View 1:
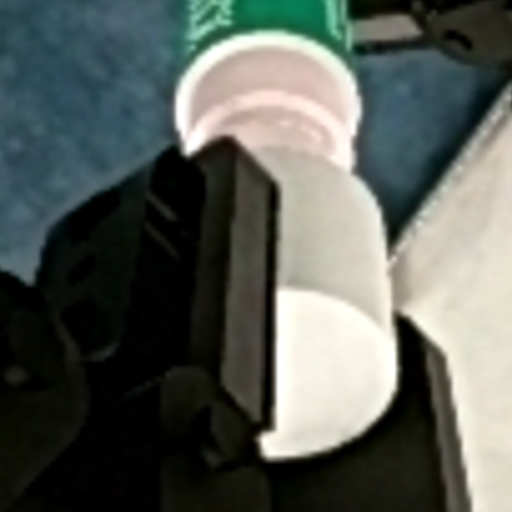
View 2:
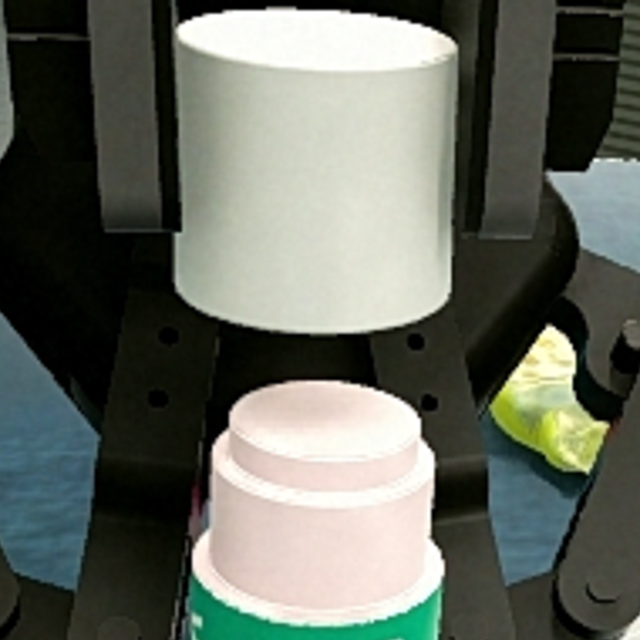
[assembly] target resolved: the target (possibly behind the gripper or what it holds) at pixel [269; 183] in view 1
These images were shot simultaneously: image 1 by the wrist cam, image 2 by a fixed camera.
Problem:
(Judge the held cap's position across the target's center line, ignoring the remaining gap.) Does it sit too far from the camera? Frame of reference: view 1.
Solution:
No.
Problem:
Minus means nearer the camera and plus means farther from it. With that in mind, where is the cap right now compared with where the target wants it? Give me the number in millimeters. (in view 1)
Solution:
-2.1 mm
